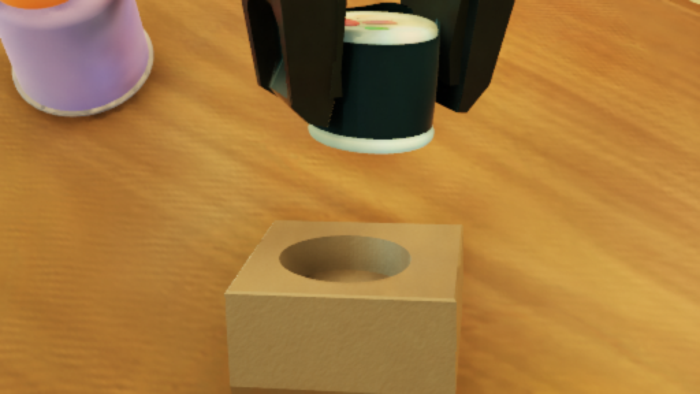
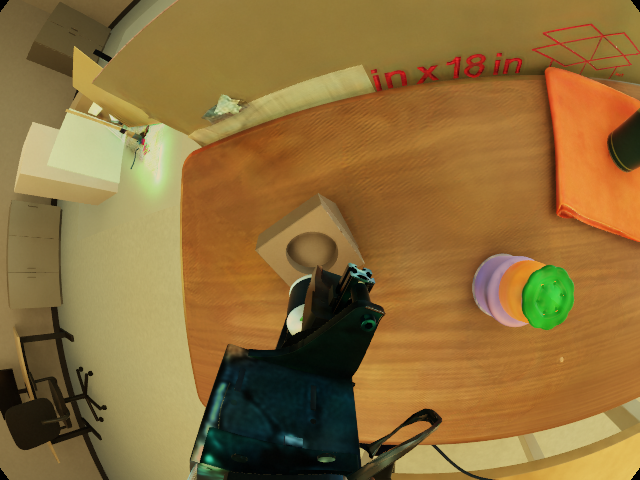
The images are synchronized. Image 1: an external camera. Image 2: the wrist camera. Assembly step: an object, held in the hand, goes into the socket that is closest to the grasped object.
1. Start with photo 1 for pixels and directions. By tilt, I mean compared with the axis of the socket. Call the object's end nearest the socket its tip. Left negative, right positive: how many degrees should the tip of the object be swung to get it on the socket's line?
2°
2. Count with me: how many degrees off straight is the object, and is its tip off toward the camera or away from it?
3 degrees, away from the camera.
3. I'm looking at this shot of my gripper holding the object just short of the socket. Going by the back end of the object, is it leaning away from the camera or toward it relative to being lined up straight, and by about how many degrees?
Toward the camera, 3°
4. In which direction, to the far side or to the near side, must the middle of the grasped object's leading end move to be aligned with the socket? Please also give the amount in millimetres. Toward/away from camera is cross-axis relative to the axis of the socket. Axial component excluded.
Near side, 9.3 mm
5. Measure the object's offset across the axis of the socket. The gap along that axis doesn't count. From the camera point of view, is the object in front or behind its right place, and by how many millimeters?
Behind, 9.3 mm
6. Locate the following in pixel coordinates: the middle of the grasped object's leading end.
[371, 136]
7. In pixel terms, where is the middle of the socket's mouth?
[345, 257]
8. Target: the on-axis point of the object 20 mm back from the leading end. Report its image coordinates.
[373, 59]
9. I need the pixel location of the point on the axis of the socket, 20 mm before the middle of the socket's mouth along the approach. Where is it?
[343, 183]
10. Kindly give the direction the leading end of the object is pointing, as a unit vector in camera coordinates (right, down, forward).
[-0.01, 0.94, 0.34]
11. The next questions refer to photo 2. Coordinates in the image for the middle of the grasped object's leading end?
[317, 294]
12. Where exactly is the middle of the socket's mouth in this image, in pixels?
[312, 253]
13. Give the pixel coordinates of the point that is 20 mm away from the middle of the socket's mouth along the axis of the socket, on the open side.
[314, 269]
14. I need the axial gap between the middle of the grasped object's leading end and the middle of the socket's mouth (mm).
29.8 mm
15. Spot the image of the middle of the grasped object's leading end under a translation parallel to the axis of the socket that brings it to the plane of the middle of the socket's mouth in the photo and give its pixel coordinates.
[313, 268]
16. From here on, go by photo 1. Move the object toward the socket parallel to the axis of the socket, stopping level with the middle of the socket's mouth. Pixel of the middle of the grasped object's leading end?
[372, 245]
